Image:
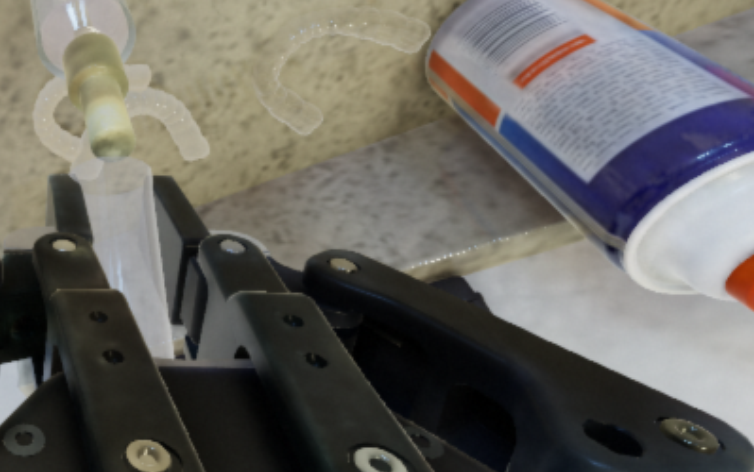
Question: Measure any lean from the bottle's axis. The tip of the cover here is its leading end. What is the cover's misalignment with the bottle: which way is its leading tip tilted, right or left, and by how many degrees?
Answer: Right, 7 degrees
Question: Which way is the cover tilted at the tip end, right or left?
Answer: Right
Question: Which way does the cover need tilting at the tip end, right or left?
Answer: Left
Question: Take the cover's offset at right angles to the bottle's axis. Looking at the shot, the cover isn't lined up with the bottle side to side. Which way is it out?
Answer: Left
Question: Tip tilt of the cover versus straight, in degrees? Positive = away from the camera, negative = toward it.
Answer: -21°
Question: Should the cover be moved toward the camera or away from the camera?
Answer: toward the camera
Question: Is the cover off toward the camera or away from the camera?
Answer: away from the camera
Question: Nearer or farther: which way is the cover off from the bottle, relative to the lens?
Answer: Farther
